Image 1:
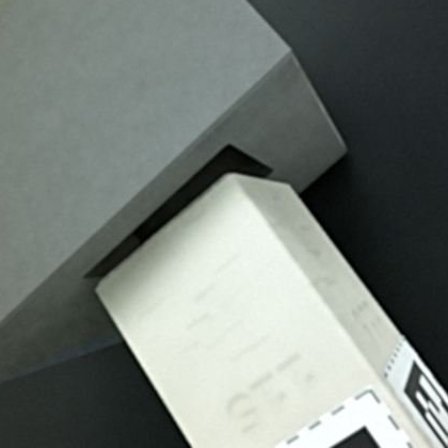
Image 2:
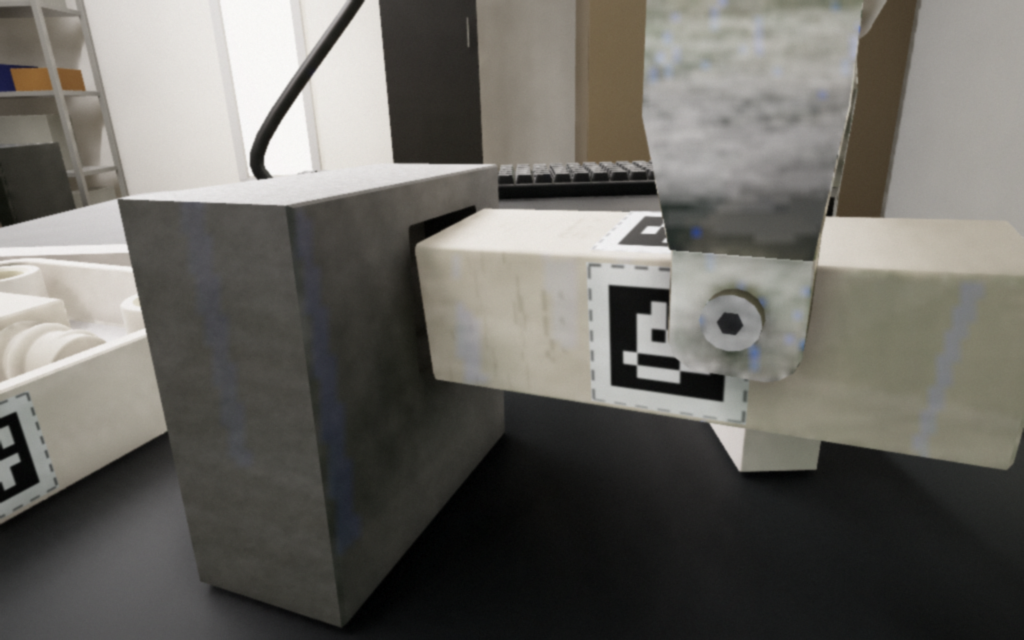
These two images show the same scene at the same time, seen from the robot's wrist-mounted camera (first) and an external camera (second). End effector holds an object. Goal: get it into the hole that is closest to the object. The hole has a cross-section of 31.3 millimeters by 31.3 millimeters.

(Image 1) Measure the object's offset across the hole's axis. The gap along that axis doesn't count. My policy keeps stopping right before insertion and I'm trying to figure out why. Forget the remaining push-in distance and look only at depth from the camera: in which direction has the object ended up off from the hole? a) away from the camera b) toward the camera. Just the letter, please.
a
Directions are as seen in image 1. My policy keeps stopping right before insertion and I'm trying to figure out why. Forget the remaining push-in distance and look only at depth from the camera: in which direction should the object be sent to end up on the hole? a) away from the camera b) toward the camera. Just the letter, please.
b
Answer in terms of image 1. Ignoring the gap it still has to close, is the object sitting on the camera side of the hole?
No
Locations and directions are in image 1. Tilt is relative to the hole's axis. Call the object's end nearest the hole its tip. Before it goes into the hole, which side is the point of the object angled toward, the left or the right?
It's angled toward the right.
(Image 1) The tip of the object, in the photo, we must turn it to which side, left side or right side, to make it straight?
left
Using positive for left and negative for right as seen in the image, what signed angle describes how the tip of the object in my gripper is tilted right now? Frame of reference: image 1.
-4°
